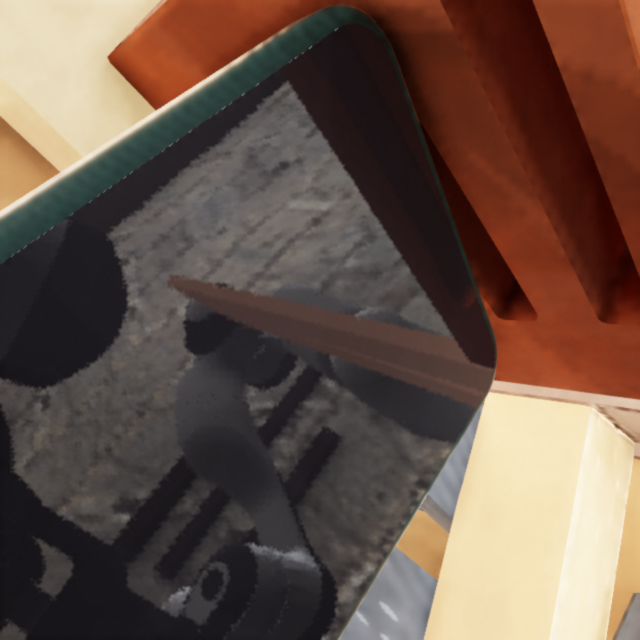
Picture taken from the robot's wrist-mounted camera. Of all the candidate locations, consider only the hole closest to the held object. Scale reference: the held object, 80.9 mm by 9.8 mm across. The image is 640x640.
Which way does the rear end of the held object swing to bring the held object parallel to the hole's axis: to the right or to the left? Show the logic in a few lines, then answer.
Leading end at [435, 215]
50 mm back along its center line: [268, 408]
If it were straight, that would be at [318, 453]
The difference has a component of 61.9 px to the left
At about 6.6 px/mm, that's 61.9 / 6.6 = 9.4 mm
Its rear end leans asin(9.4 / 50) = 11° that way, so its leading end points to the right
Final answer: right
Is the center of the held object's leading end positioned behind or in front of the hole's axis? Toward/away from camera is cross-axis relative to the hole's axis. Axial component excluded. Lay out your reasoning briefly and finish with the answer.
Leading end at [435, 215], hole at [445, 205]
Gap along the axis ≈ 7.2 mm
Pushed straight in, it lands at [448, 188]
Its miss has a component of 17.4 px toward the viewer
Scale that way ≈ 3.31 px/mm
Offset = 17.4 / 3.31 = 5.3 mm
Final answer: in front
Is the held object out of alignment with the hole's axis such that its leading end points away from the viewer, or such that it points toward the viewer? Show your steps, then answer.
If it were straight, the held object would be seen about 53° from end-on
It's seen about 46° from end-on
Its rear end leans 53 - 46 = 7° toward the viewer, so its leading end points away from the viewer
Final answer: away
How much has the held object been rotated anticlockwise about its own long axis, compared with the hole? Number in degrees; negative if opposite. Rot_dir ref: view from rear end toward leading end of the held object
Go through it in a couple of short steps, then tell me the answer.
Across its leading end, its midline runs from [365, 27] to [483, 345]
Matched to the hole, that would run from [355, 31] to [492, 346]
So it's rolled about 3° clockwise
Final answer: -3
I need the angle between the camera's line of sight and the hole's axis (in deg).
52
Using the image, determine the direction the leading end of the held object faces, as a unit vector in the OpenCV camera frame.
[0.59, -0.66, 0.46]
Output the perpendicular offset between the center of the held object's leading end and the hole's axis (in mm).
5.3
